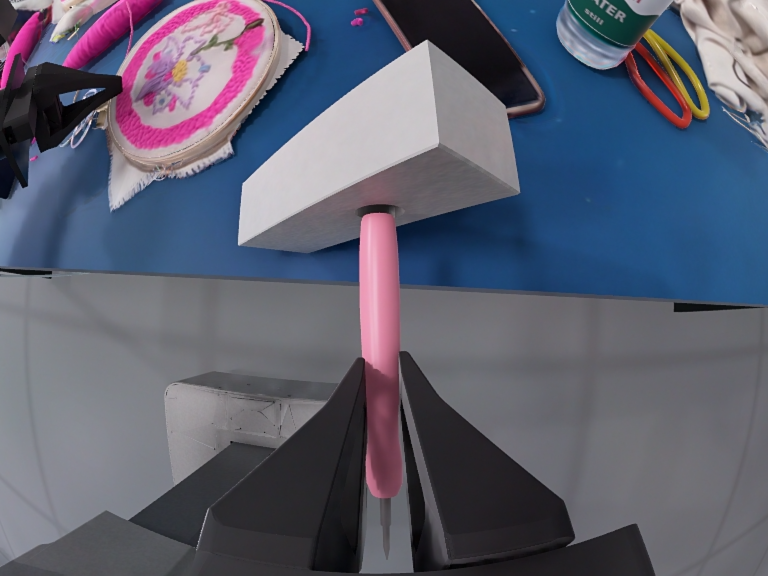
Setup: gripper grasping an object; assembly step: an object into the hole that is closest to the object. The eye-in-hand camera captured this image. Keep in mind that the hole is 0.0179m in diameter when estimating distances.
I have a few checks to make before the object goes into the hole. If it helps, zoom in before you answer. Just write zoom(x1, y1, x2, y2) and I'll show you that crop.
zoom(260, 120, 500, 360)
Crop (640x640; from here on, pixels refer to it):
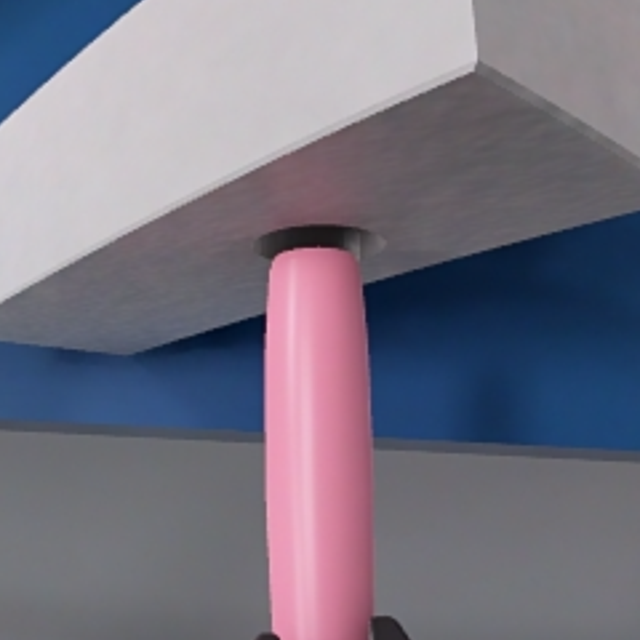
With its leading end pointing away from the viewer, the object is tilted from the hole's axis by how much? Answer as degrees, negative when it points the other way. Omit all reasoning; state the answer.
-1
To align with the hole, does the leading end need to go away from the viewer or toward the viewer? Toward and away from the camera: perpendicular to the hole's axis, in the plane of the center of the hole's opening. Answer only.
Away
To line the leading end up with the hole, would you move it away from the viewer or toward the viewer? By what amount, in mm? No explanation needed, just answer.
Away, 4.4 mm
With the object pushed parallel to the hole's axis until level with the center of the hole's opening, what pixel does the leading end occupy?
(314, 236)
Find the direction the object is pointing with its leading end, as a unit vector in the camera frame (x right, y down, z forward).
[-0.02, -1.00, 0.07]
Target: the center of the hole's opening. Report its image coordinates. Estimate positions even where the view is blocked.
(318, 246)
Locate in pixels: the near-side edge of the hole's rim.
(318, 224)
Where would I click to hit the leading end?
(314, 259)
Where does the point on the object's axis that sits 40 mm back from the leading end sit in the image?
(322, 571)
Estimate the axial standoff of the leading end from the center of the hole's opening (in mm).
3.2 mm
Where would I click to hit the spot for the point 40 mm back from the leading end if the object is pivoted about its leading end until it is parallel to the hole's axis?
(321, 571)
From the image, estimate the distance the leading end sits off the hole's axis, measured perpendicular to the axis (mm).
4.4 mm
